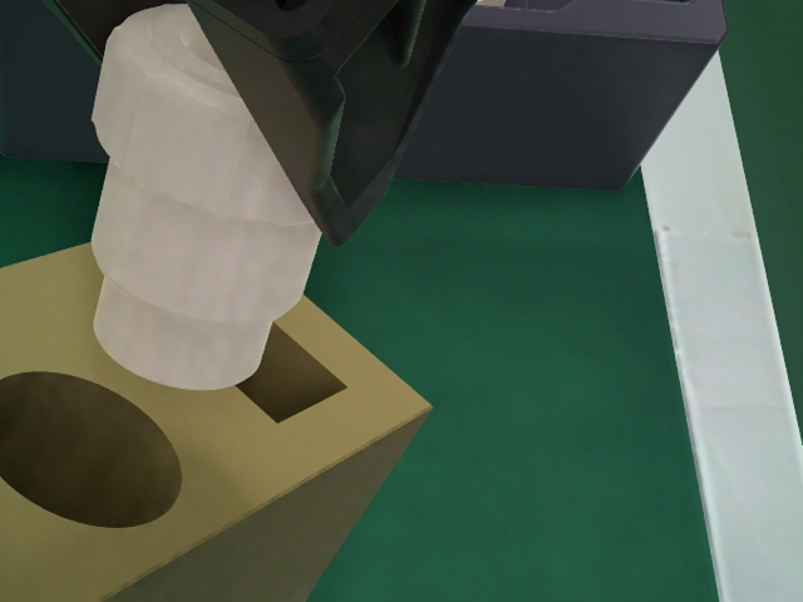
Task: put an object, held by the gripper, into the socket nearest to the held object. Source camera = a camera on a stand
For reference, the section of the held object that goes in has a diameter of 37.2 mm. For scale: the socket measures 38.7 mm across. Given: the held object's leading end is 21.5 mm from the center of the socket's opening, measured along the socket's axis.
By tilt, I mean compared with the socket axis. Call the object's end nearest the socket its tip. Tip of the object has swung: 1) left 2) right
2
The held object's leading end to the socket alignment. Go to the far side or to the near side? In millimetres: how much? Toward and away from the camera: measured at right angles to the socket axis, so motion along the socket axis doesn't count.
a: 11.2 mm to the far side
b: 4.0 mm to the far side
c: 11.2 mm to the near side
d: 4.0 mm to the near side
c
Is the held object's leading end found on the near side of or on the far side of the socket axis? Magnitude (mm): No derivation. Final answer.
11.2 mm to the far side
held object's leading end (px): [177, 342]
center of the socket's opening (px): [80, 446]
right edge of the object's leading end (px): [258, 368]
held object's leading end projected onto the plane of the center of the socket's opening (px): [129, 428]
